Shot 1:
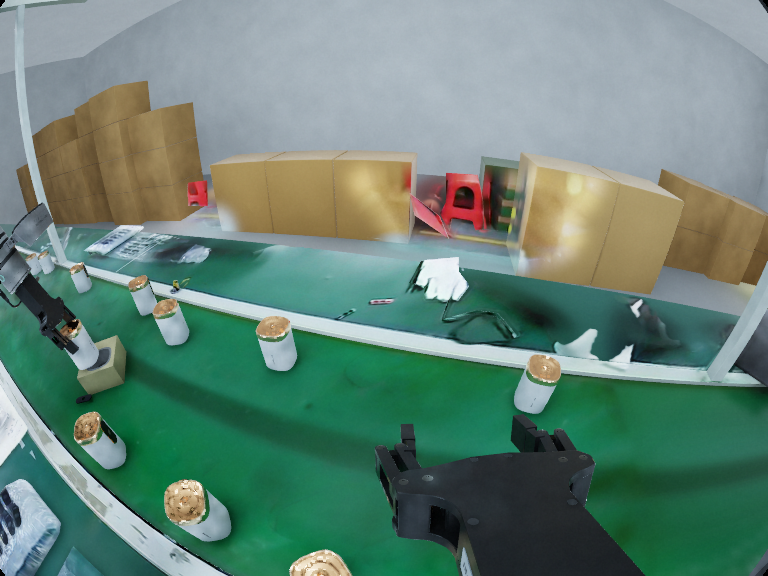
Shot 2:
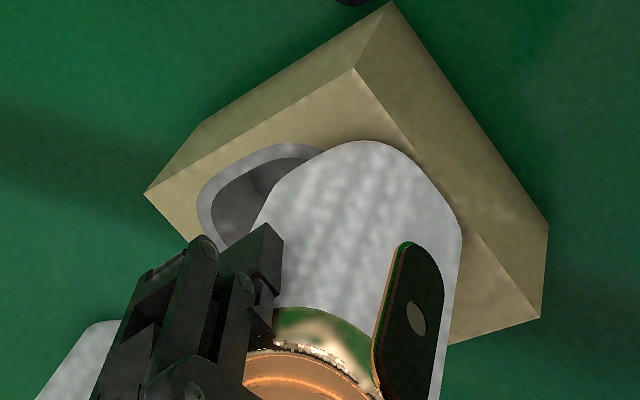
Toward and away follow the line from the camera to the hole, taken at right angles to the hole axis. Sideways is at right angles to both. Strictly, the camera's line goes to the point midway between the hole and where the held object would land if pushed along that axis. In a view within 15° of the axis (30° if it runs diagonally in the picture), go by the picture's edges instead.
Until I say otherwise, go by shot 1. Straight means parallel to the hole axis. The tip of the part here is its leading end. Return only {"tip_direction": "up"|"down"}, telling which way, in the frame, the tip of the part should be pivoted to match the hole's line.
{"tip_direction": "down"}
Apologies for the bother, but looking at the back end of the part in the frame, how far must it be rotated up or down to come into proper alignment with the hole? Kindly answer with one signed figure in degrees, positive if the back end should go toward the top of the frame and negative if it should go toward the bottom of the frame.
+2.0°
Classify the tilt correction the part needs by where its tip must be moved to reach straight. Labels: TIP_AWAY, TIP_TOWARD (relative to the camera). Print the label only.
TIP_AWAY
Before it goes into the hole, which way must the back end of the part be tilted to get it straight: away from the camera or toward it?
The back end must be tilted 2.2° toward the camera.
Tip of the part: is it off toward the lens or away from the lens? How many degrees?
Toward the lens, 2.2°
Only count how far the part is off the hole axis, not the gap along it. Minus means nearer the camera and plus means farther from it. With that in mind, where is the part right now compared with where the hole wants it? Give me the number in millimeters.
+14 mm
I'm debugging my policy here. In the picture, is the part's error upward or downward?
Downward
